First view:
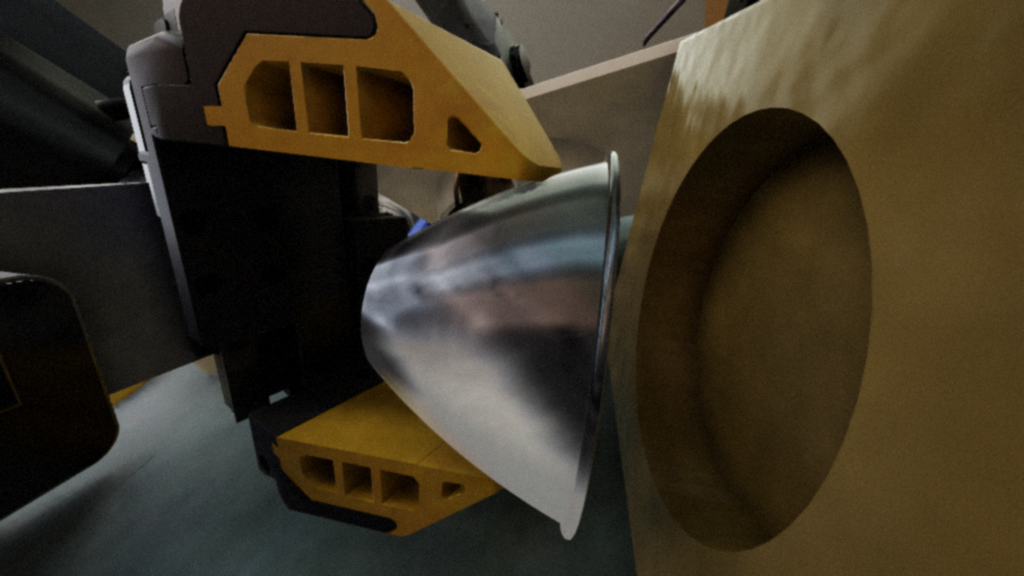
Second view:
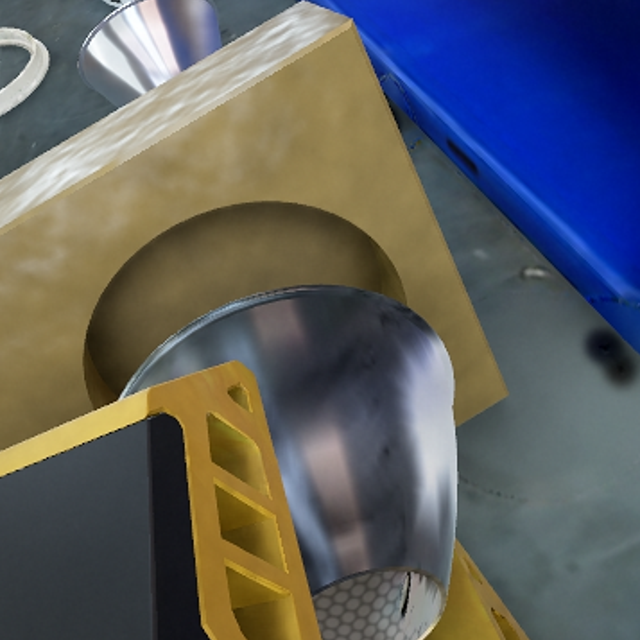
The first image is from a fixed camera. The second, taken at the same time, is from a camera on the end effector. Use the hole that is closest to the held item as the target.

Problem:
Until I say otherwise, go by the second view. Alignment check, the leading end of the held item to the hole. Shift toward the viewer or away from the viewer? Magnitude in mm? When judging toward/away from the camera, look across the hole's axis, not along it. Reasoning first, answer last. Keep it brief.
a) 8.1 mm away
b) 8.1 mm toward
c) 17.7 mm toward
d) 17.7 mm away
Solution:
The second view: leading end at [291, 433], hole at [257, 355]
The first view: leading end at [587, 333], hole at [692, 318]
Let g be the gap along the axis, d the offset away from the second view's camera, and s the offset to the right in the second view
s ≈ 0.8 mm
In the second view it looks 18.2 mm out along the axis: 0.59 g + 0.81 d = 18.2
In the first view it looks 20.0 mm out along the axis: 0.92 g + 0.26 d - 0.28 s = 20.0
Solving: g = 19.7 mm, d = 8.1 mm
So: b

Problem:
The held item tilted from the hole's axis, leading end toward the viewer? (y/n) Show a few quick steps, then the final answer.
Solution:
Leading end at [291, 433]
30 mm back along its center line: [331, 549]
If it were straight, that would be at [334, 541]
The difference has a component of 6.5 px away from the viewer
At about 3.54 px/mm, that's 6.5 / 3.54 = 1.8 mm
Its rear end leans asin(1.8 / 30) = 3° that way, so its leading end points toward the viewer
So: yes
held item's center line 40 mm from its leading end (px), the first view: [419, 309]
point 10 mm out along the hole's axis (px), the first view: [642, 311]
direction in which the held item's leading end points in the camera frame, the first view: [0.98, 0.12, -0.16]
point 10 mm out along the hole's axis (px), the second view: [267, 380]
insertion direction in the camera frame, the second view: [-0.31, -0.48, 0.82]
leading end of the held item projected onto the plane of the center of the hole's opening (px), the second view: [271, 380]
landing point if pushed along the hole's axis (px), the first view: [678, 348]
